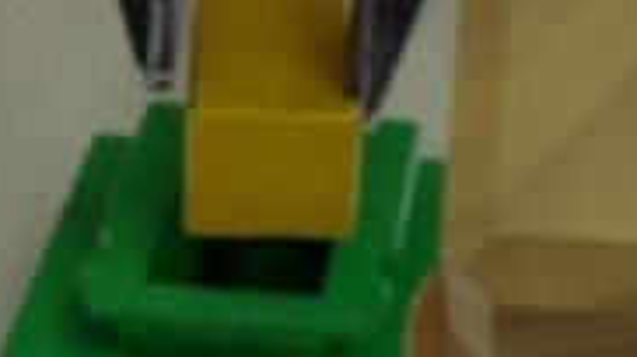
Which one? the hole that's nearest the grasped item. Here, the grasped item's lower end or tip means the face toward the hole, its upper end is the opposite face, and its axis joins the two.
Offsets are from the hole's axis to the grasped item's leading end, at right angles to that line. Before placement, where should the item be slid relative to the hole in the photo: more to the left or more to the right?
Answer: It should be slid more to the left.

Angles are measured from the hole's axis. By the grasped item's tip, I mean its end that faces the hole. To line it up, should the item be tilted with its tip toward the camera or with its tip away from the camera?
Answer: Tilt it 3.1° with its tip away from the camera.

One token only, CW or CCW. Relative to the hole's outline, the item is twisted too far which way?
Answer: CCW

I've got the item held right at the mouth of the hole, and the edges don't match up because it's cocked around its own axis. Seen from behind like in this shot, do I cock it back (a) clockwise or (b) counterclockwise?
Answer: a

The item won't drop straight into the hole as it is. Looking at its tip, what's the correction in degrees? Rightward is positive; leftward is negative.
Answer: +4.7°

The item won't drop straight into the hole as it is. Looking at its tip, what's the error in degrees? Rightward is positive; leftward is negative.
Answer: -4.7°

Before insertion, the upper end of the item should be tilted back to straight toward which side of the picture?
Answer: Left

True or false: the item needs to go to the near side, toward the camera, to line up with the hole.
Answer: True

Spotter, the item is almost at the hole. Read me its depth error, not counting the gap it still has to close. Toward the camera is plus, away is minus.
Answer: -1.2 mm

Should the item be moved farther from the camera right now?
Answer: No

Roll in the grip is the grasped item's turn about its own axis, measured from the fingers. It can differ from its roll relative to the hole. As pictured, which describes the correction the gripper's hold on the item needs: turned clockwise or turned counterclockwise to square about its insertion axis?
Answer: It needs to be turned clockwise.
